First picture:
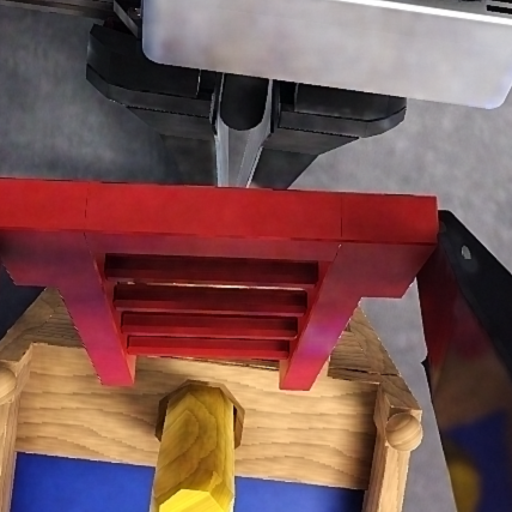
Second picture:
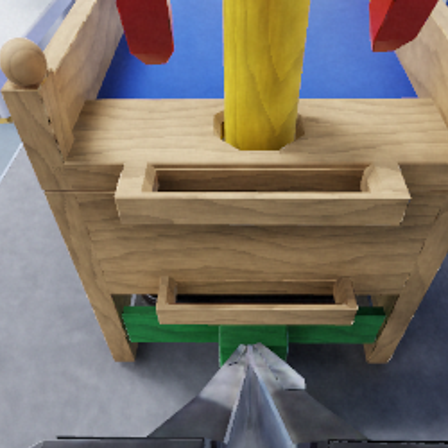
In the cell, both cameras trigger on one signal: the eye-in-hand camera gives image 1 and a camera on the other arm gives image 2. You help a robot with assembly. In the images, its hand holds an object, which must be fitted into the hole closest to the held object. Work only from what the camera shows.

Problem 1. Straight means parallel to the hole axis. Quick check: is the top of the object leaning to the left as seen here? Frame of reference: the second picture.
No.

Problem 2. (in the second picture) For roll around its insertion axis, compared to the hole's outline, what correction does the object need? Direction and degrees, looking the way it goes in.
Clockwise 5°

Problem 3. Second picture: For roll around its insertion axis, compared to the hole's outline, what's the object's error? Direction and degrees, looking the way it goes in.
Counterclockwise 5°

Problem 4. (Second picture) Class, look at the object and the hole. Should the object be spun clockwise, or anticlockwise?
clockwise

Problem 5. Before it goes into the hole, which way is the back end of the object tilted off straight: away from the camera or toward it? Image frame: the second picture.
The back end is tilted 30° toward the camera.

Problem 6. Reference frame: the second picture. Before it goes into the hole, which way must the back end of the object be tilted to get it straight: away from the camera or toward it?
The back end must be tilted 30° away from the camera.

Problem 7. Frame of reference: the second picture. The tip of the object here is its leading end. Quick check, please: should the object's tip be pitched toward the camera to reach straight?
Yes
